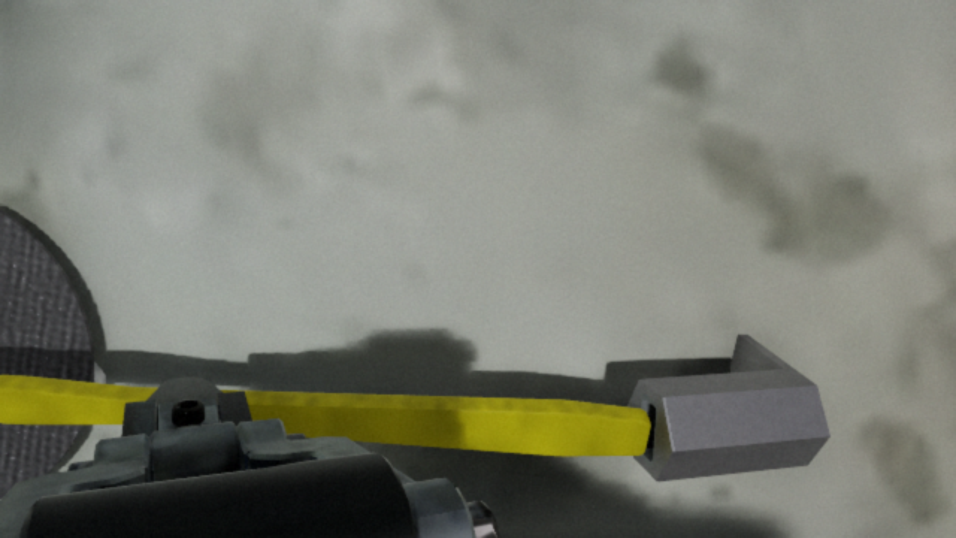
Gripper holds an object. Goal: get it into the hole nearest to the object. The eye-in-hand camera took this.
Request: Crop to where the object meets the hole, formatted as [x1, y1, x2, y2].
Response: [450, 248, 740, 538]
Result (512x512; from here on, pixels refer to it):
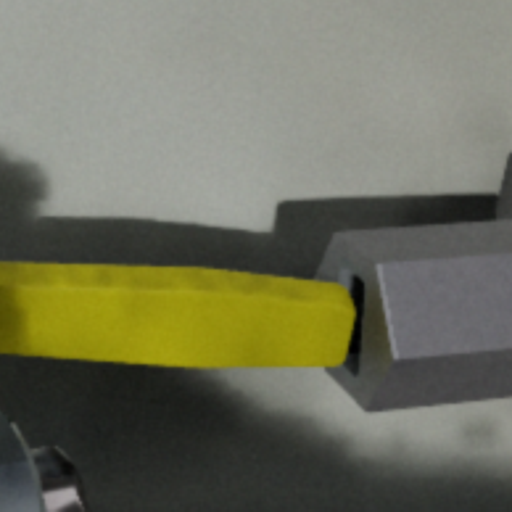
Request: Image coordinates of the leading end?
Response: (347, 325)
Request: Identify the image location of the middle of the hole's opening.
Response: (349, 320)
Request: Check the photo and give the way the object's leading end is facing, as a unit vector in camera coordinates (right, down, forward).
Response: [1.00, 0.07, 0.06]
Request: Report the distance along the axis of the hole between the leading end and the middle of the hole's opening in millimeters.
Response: 2.1 mm
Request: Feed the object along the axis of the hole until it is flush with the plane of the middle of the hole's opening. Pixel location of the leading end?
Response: (361, 324)
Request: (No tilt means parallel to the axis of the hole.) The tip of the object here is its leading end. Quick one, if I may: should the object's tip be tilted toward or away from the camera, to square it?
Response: Away
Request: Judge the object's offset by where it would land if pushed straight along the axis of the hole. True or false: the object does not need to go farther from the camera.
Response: False
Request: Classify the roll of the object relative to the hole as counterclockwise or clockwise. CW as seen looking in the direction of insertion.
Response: clockwise
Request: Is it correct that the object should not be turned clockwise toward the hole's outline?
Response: Yes
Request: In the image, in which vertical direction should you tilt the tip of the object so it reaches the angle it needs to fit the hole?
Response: Up
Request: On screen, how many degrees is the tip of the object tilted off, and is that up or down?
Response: 8°, down
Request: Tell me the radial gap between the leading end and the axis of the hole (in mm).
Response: 3.5
